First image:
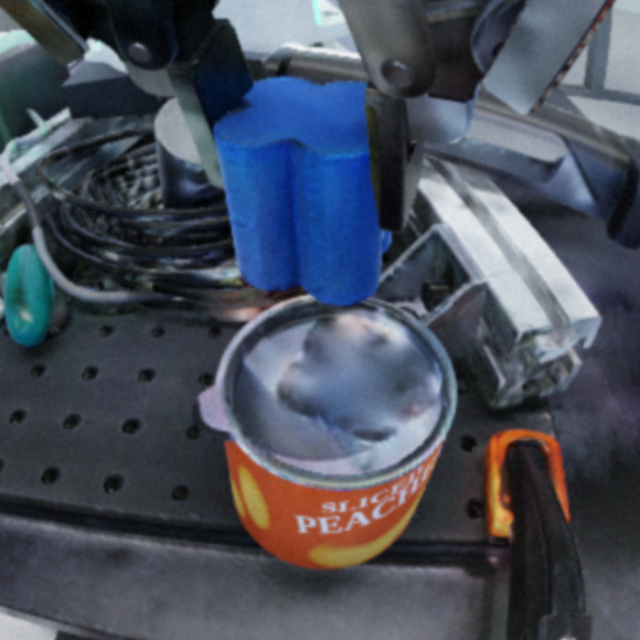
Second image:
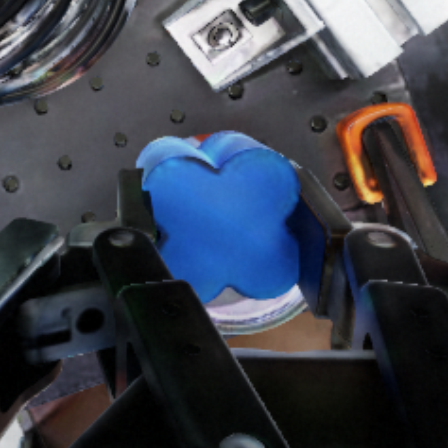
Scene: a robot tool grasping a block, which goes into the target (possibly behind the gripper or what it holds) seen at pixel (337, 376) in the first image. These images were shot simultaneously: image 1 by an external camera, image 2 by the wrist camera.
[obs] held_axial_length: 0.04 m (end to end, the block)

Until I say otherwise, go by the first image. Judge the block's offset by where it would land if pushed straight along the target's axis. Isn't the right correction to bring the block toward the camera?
Yes
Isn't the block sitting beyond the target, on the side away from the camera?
Yes
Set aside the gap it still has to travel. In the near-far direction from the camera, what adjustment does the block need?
Move it nearer the camera.
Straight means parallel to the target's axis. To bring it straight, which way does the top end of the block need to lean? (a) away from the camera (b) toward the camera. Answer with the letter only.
a
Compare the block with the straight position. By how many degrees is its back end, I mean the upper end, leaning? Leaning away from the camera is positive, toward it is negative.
-2°
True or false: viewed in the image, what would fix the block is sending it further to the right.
True
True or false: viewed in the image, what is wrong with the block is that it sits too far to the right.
False
